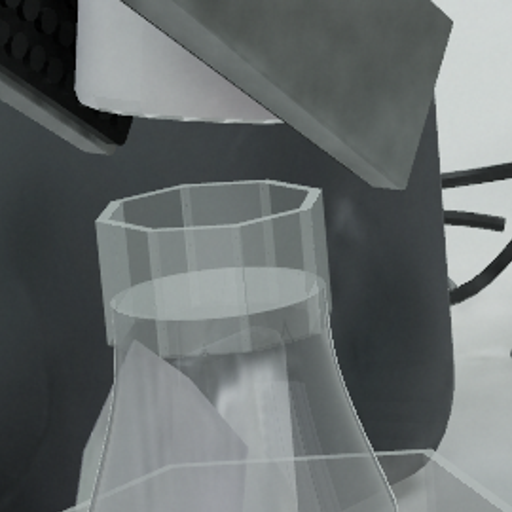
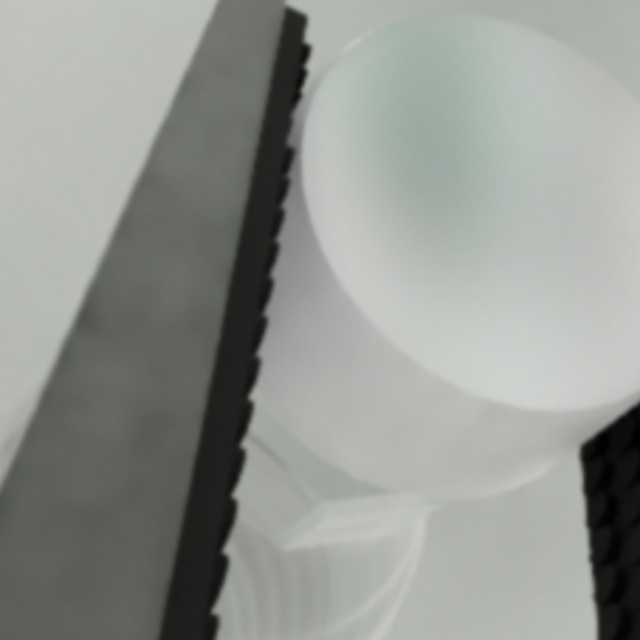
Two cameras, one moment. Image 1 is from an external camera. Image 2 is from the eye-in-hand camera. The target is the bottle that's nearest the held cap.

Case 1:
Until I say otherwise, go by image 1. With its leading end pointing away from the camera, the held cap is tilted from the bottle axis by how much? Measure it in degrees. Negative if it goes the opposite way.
-6
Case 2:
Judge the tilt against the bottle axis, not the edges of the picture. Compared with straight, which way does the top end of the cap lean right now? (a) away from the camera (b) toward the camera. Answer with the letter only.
a
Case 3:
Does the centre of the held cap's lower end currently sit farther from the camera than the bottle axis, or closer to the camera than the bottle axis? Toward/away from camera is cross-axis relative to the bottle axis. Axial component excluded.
farther
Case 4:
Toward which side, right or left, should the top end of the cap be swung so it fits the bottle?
left
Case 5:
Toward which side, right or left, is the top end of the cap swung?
right
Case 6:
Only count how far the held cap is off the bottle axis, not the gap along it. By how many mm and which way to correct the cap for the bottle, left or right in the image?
1.5 mm left
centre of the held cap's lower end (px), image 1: (212, 112)
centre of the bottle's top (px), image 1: (207, 204)
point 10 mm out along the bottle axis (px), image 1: (200, 122)
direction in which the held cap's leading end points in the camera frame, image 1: [-0.05, 0.99, 0.14]
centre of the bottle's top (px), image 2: (359, 364)
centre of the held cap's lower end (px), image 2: (411, 311)
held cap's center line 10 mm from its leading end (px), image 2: (464, 255)
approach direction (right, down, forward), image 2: [-0.33, 0.31, 0.89]
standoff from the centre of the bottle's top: 11.0 mm
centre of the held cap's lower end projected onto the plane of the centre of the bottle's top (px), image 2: (371, 351)
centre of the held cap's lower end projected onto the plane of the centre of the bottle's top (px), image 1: (220, 201)
